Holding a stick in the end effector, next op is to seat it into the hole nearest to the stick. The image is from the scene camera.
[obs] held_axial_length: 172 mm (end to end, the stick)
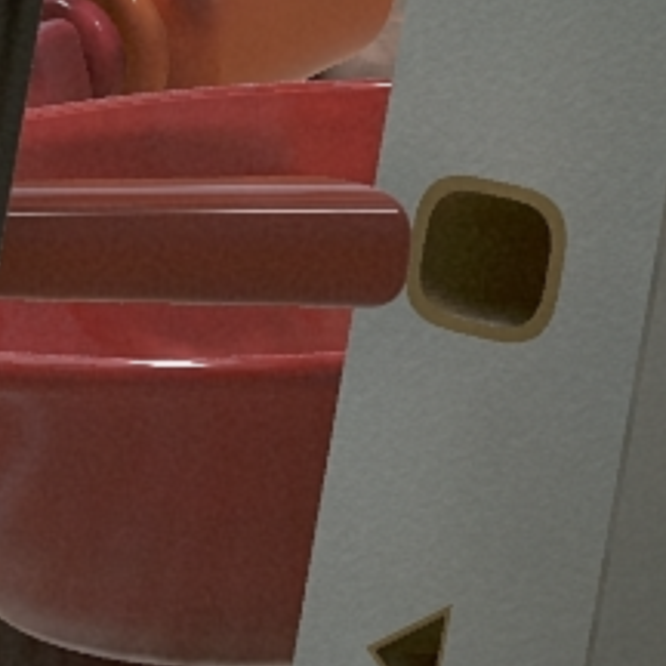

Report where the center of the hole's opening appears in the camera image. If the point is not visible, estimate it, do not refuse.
(484, 258)
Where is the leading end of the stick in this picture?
(368, 242)
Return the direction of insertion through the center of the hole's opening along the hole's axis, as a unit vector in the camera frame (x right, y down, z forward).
[0.77, 0.10, 0.63]
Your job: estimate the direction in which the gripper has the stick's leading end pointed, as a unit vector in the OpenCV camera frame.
[0.78, -0.01, 0.63]
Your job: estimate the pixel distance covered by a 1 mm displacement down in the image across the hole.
9.0
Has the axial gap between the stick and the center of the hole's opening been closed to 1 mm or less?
no
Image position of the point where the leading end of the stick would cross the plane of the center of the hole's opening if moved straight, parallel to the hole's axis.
(475, 256)
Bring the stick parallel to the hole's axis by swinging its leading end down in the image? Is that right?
yes
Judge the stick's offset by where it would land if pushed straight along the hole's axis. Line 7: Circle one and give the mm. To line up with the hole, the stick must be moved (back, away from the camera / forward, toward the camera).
Forward, toward the camera, 1.6 mm
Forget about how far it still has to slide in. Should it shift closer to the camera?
Yes
